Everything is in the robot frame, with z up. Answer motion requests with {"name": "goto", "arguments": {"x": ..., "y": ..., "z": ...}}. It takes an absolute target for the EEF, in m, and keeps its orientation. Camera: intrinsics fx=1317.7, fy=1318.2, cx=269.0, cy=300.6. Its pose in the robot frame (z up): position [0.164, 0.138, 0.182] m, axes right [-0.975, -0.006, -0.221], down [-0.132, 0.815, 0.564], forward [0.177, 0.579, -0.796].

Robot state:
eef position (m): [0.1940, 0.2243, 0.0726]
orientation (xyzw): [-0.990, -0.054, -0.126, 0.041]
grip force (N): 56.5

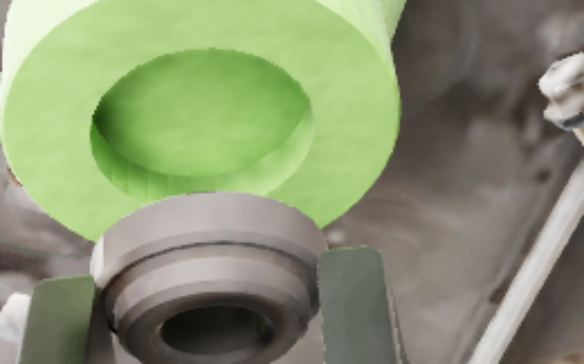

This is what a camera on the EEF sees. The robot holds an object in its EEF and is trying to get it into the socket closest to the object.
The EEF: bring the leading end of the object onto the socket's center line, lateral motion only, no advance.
{"name": "goto", "arguments": {"x": 0.1938, "y": 0.2238, "z": 0.0727}}
